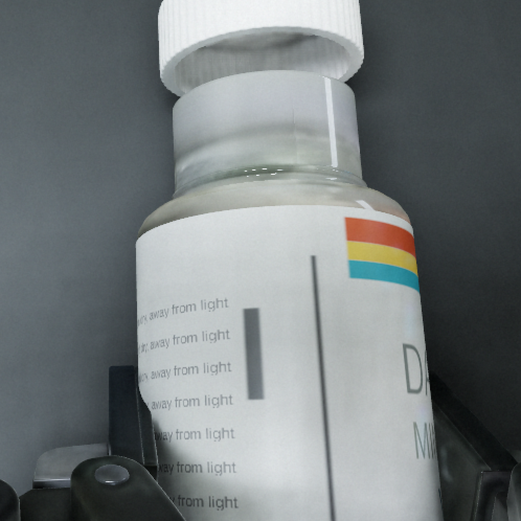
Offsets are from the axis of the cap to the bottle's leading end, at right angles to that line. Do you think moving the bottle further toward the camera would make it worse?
Yes
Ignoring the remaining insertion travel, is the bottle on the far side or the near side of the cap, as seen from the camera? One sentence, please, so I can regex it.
It is on the near side.
